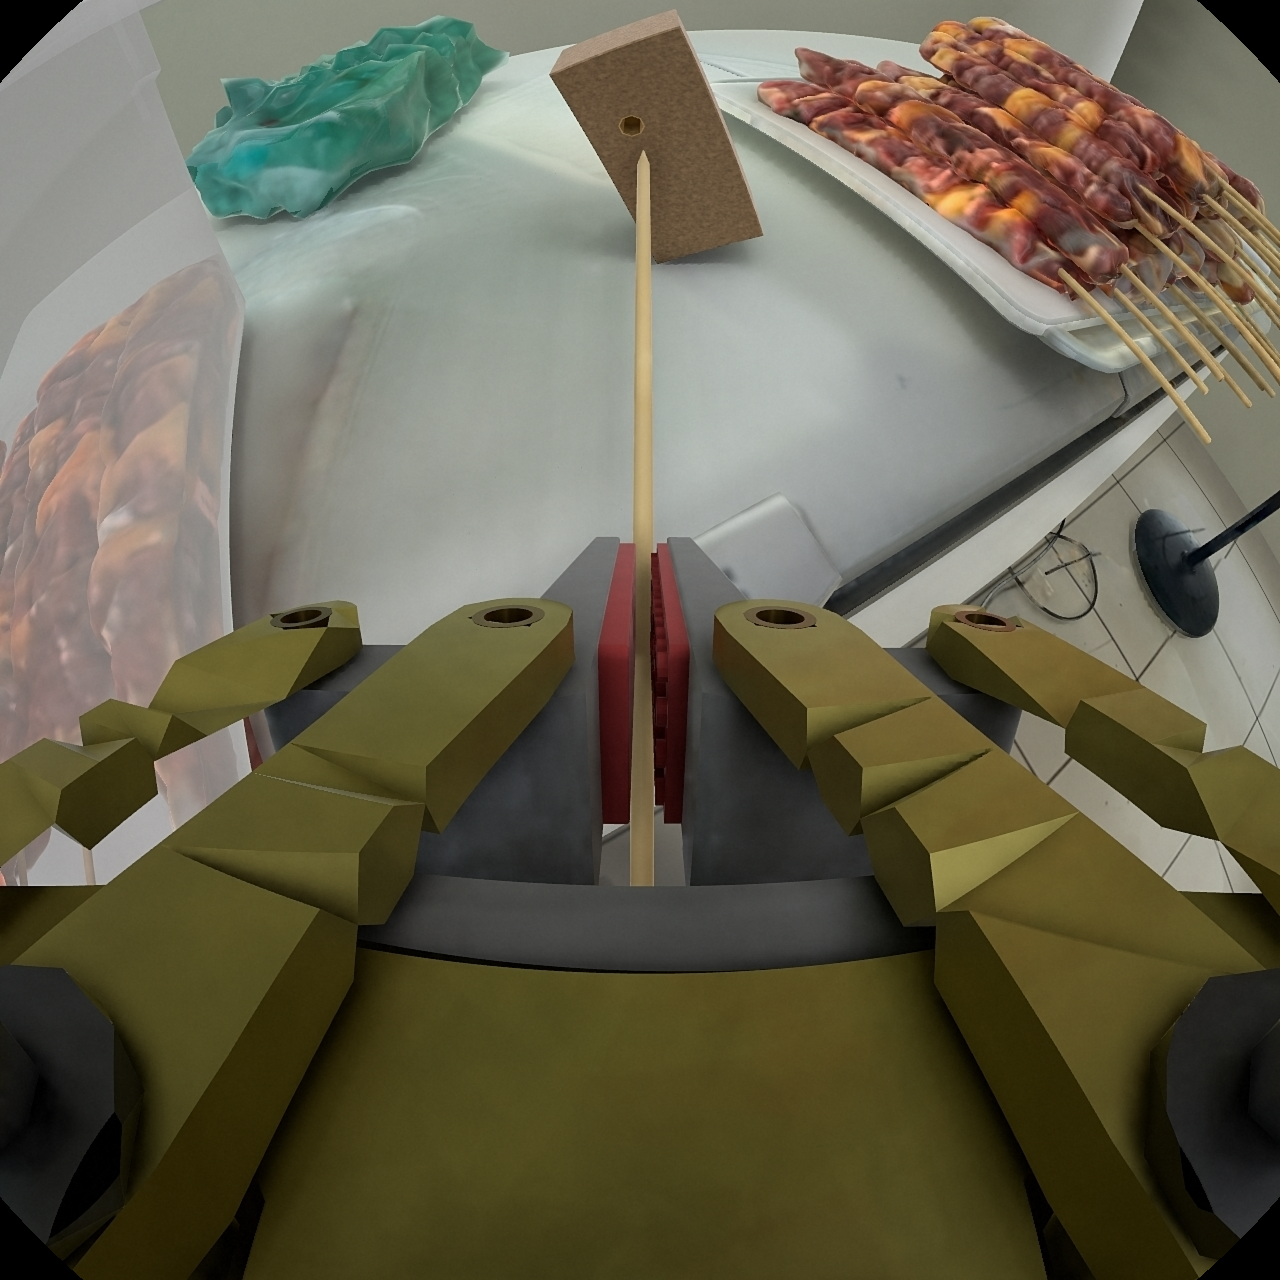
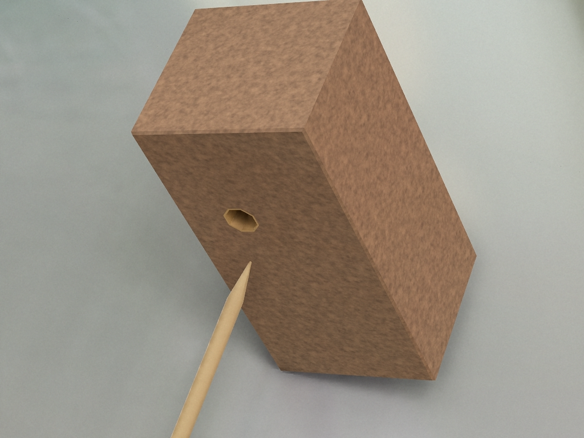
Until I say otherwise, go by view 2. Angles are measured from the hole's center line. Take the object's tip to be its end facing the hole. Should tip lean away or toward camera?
away
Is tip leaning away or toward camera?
toward
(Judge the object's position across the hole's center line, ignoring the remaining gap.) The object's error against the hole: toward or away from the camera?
Away
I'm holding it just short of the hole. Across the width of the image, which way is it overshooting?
To the right.
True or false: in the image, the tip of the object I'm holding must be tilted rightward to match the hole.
True
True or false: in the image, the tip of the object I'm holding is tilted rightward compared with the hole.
False
